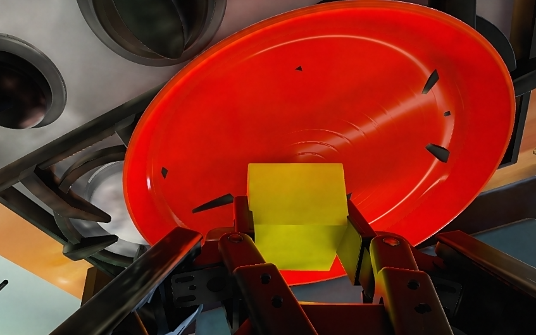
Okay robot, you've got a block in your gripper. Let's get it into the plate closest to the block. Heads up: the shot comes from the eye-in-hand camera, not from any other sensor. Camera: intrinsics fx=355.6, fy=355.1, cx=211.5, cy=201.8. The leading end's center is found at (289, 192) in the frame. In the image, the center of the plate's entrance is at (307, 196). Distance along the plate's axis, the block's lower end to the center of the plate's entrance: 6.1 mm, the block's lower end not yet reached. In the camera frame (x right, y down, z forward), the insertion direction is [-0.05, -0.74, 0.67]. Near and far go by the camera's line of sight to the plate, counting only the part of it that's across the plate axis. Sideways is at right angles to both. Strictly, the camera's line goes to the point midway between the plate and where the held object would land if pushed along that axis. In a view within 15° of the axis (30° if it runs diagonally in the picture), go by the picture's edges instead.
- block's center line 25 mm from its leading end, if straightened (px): (301, 234)
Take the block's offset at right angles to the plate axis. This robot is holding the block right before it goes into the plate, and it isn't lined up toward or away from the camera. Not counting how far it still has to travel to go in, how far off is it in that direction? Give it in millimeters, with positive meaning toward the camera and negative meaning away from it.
+14 mm
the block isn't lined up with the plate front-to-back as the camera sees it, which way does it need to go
back, away from the camera
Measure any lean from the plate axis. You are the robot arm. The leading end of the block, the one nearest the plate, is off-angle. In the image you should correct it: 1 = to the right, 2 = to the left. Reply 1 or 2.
2
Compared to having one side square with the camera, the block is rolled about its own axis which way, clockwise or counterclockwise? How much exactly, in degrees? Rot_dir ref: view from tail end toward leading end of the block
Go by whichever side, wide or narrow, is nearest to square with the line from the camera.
clockwise, 11 degrees
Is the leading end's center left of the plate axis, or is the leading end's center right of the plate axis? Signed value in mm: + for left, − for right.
8
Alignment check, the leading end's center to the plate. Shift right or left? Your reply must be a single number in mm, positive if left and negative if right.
-8
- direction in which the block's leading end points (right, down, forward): [0.04, -0.78, 0.62]
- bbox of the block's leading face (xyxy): [245, 162, 342, 217]
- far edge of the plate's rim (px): (329, 277)
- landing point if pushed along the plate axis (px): (286, 183)
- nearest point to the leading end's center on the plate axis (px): (310, 205)
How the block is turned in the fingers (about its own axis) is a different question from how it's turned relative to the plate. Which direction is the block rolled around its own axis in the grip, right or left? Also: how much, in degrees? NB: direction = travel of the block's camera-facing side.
0 degrees
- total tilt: 6 degrees
